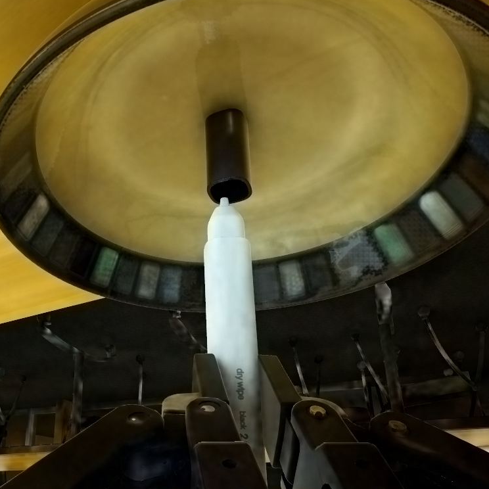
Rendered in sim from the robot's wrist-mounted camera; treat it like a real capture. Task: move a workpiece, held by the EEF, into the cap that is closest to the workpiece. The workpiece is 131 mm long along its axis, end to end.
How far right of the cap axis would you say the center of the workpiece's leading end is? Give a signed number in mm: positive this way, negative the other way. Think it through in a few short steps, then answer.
Leading end at [224, 198], cap at [229, 191]
Gap along the axis ≈ 1.8 mm
Pushed straight in, it lands at [223, 194]
Its miss has a component of 5.8 px left
Scale that way ≈ 2.43 px/mm
Offset = 5.8 / 2.43 = 2.4 mm
Answer: -2.4
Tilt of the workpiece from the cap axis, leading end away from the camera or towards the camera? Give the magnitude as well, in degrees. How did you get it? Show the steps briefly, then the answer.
If it were straight, the workpiece would be seen about 56° from end-on
It's seen about 52° from end-on
Its tail end leans 56 - 52 = 4° towards the camera, so its leading end points away from the camera
Answer: away, 4°
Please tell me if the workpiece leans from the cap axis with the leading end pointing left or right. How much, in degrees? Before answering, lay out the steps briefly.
Leading end at [224, 198]
50 mm back along its center line: [229, 305]
If it were straight, that would be at [230, 309]
The difference has a component of 0.1 px left
At about 2.66 px/mm, that's 0.1 / 2.66 = 0.0 mm
Its tail end leans asin(0.0 / 50) = 0° that way
Answer: 0°
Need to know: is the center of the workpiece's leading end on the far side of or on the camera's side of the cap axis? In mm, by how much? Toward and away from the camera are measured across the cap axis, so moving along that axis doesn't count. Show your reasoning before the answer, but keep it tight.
Leading end at [224, 198], cap at [229, 191]
Gap along the axis ≈ 1.8 mm
Pushed straight in, it lands at [223, 194]
Its miss has a component of 2.8 px away from the camera
Scale that way ≈ 1.41 px/mm
Offset = 2.8 / 1.41 = 2.0 mm
Answer: far side, 2.0 mm
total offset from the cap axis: 3.1 mm
